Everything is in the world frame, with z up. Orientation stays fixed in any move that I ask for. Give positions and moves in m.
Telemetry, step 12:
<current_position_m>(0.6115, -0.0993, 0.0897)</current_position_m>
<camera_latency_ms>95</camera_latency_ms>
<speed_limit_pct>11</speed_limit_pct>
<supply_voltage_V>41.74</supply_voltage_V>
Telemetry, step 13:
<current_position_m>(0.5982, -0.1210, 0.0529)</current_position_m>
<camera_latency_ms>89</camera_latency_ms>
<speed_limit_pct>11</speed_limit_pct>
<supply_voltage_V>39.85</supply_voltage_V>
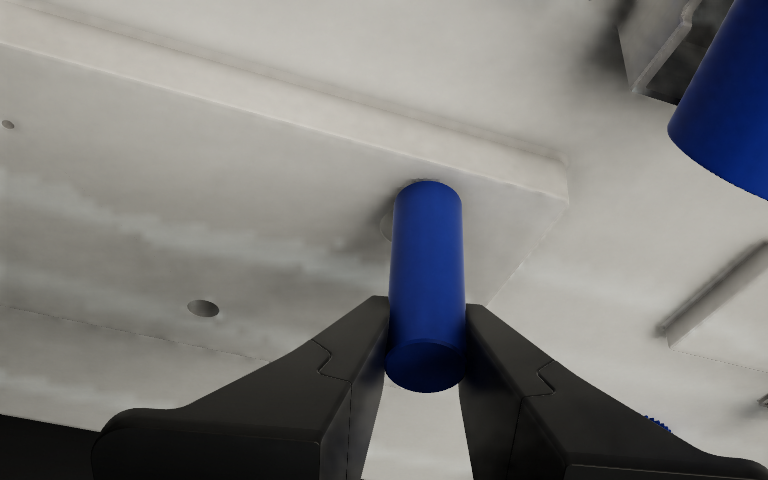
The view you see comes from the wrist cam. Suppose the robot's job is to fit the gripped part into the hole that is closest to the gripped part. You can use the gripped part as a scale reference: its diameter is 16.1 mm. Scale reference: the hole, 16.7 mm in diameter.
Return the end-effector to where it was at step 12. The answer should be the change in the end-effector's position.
(0.0133, 0.0217, 0.0368)

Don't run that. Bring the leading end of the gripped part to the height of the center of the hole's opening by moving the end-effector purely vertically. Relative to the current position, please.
(0.0000, 0.0000, -0.0023)

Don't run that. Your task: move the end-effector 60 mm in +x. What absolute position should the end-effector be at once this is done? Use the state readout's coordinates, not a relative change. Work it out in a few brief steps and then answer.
Now at (0.5982, -0.1210, 0.0529)
Move by (0.0600, 0.0000, 0.0000)
x: 0.5982 + 0.0600 = 0.6582
y: -0.1210 + 0.0000 = -0.1210
z: 0.0529 + 0.0000 = 0.0529
Final answer: (0.6582, -0.1210, 0.0529)
